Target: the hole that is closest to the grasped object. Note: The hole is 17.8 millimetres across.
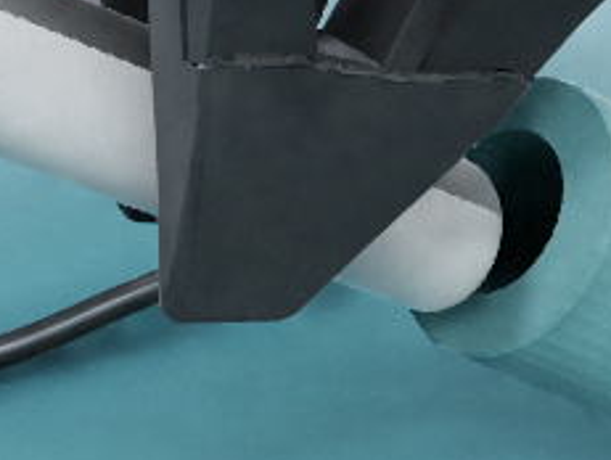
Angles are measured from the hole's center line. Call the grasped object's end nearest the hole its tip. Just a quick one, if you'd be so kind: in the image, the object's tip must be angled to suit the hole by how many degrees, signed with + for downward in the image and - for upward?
+2°
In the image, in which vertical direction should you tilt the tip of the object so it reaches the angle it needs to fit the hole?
Down
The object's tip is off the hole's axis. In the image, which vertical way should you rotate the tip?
Down
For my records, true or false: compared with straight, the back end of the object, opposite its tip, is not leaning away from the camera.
True
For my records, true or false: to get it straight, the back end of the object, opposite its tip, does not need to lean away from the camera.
False
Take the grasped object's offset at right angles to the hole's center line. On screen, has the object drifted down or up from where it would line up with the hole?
Down
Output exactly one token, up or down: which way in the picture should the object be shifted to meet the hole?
up
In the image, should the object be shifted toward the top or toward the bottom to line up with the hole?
Toward the top
